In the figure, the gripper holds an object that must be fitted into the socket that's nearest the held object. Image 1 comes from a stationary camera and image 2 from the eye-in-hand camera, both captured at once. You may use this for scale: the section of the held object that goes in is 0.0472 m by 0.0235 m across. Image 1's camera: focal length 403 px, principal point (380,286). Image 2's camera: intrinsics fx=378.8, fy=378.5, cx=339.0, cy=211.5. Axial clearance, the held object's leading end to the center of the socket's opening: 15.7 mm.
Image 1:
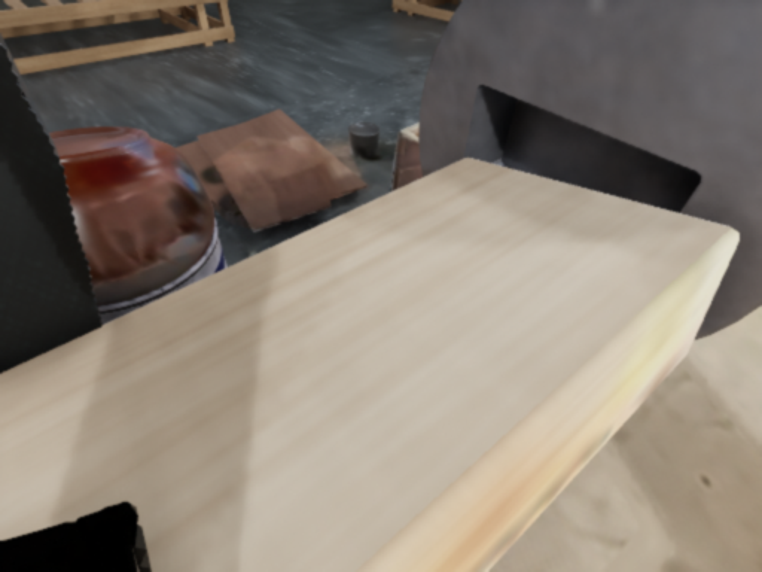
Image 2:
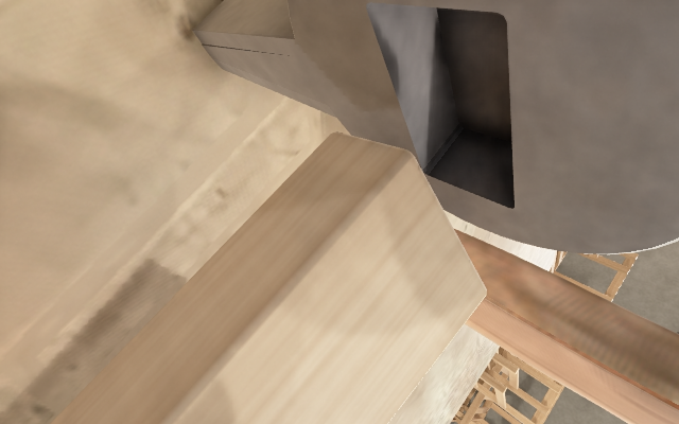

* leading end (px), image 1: (564,242)
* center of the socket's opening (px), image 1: (551,178)
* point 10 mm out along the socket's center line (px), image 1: (522,193)
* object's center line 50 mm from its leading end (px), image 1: (334,398)
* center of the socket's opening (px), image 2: (450,121)
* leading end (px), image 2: (417,215)
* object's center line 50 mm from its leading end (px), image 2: (257,402)
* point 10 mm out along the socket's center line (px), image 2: (421,158)
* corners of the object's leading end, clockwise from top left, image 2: (333,127), (413,147), (491,292), (418,253)
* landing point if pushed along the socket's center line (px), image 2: (456,163)
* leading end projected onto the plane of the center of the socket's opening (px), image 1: (608,212)

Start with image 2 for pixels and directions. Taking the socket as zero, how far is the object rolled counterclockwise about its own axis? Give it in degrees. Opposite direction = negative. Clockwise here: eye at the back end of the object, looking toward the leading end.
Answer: 12.9

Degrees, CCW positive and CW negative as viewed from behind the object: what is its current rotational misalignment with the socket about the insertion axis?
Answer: 12.9°

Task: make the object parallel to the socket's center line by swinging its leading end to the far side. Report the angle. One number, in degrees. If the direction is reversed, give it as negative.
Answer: 0.8

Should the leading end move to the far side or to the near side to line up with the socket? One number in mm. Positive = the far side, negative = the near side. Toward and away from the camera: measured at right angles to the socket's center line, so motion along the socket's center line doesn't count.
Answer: -12

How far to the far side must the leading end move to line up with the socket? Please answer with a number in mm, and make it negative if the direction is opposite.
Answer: -12

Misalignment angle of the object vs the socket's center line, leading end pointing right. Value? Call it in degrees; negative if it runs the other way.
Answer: 3.4

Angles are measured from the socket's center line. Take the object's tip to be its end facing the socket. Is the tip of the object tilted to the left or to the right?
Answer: The tip is tilted to the right.

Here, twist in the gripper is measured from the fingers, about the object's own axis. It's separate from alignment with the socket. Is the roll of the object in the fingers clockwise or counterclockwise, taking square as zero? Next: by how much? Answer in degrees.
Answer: clockwise, 0.2 deg

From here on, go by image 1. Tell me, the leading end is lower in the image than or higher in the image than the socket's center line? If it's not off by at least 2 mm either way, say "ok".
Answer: lower

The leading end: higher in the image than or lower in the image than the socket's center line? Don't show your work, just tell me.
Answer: lower
